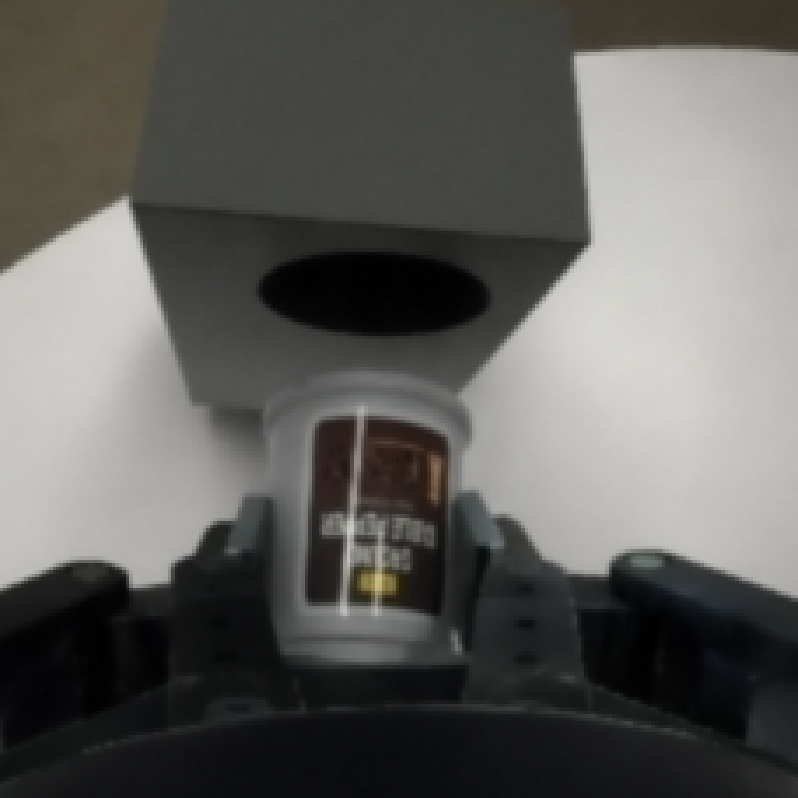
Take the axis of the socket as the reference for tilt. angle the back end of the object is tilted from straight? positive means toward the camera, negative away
+15°
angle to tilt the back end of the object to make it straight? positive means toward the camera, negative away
-15°
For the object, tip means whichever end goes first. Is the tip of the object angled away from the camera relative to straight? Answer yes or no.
yes
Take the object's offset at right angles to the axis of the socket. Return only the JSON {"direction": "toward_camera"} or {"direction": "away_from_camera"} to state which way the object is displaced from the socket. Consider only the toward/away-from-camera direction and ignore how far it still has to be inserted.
{"direction": "away_from_camera"}
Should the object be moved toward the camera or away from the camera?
toward the camera
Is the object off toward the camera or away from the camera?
away from the camera
